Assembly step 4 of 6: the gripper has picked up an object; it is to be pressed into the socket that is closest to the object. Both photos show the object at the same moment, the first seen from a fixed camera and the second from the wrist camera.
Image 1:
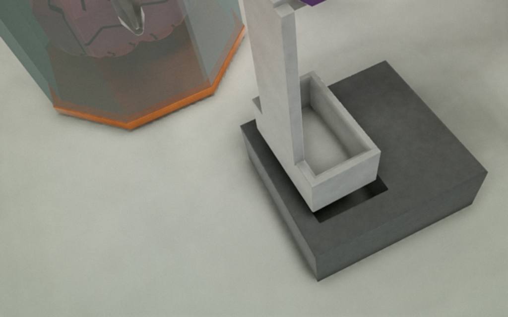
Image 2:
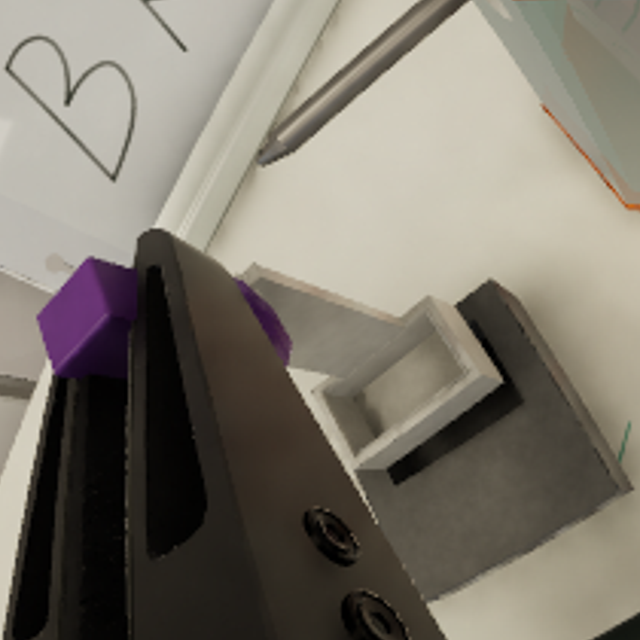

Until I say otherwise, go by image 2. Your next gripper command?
Turn the object 2.3° clockwise, as seen from its back end. Shift the object 2.5 mm down in the image and 1.8 mm towards the camera. Then guide it straight in.
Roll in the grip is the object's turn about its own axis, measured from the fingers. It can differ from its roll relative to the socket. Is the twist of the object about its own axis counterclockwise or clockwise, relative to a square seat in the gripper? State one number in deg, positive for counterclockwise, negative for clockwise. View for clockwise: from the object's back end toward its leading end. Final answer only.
1.0
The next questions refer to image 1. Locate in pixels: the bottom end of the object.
[313, 152]
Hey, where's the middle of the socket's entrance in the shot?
[322, 160]
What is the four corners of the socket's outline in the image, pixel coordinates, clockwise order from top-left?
[264, 135], [327, 106], [388, 189], [317, 224]
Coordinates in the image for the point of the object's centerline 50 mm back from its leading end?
[310, 39]
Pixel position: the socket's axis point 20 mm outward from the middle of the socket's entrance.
[321, 125]
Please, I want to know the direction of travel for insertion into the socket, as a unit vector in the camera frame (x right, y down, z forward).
[0.14, 0.54, 0.83]
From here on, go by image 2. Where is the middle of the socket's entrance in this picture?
[435, 403]
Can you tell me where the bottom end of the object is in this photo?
[420, 389]
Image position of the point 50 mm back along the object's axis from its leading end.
[307, 366]
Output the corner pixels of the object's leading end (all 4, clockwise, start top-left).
[343, 395], [454, 306], [504, 381], [384, 469]
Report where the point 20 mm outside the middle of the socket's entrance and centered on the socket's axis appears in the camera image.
[400, 395]
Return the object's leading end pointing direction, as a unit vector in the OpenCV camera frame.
[0.60, 0.18, 0.78]
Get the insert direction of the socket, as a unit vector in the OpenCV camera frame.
[0.59, 0.21, 0.78]
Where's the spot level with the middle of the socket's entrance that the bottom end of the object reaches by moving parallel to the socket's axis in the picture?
[431, 392]
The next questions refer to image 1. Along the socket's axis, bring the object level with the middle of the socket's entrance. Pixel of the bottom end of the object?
[314, 163]
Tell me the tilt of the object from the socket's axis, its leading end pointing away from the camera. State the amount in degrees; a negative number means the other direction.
0.3
